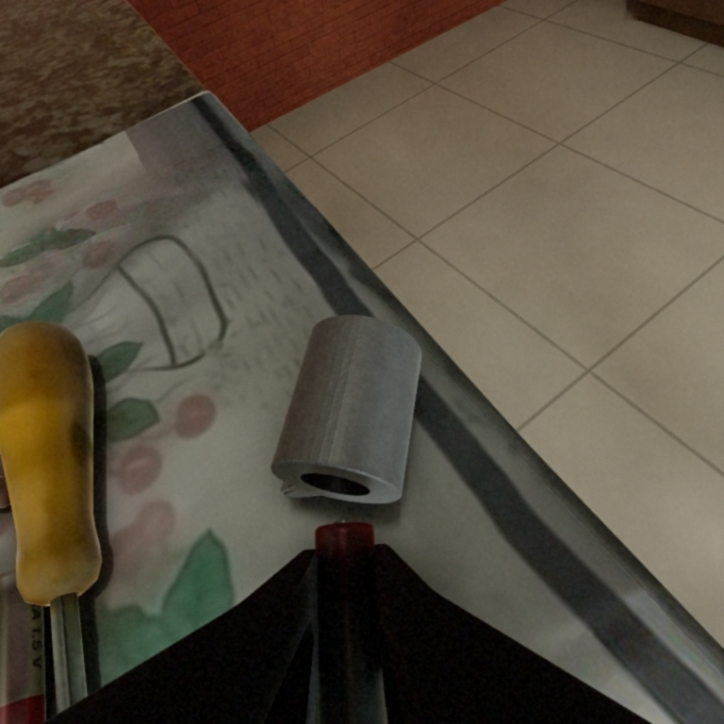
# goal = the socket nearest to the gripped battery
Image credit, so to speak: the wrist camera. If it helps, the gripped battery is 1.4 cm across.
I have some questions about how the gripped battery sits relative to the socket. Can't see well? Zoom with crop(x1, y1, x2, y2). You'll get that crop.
crop(70, 294, 500, 724)
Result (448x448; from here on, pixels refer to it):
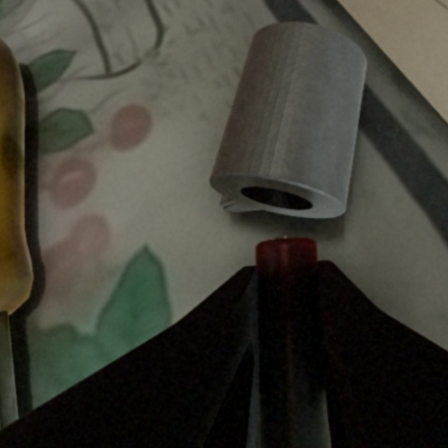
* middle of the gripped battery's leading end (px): (285, 236)
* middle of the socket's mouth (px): (276, 199)
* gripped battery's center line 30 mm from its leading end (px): (293, 395)
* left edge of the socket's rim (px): (240, 191)
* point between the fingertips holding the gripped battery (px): (289, 289)
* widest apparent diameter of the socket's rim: 74 px
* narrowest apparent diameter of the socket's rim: 17 px
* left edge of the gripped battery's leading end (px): (256, 238)
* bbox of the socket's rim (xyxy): [240, 186, 312, 210]
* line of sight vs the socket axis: 77 degrees
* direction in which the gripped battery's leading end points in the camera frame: [-0.07, -0.89, 0.46]
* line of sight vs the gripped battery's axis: 83 degrees
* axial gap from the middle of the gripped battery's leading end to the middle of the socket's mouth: 8.3 mm
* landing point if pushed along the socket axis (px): (293, 200)
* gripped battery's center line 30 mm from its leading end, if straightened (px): (253, 393)
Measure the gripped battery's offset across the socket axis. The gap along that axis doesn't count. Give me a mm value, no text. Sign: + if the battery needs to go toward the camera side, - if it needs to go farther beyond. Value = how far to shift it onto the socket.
-2.3
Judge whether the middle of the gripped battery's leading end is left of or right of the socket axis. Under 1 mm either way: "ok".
right
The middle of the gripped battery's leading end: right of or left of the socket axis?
right
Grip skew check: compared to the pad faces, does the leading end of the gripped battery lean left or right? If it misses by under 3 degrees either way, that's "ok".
ok
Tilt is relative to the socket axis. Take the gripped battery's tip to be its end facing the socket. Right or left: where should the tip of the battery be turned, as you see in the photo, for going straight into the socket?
right
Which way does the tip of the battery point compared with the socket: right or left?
Left
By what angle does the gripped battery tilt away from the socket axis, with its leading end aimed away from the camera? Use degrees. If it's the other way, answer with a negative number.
-1
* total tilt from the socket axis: 15 degrees
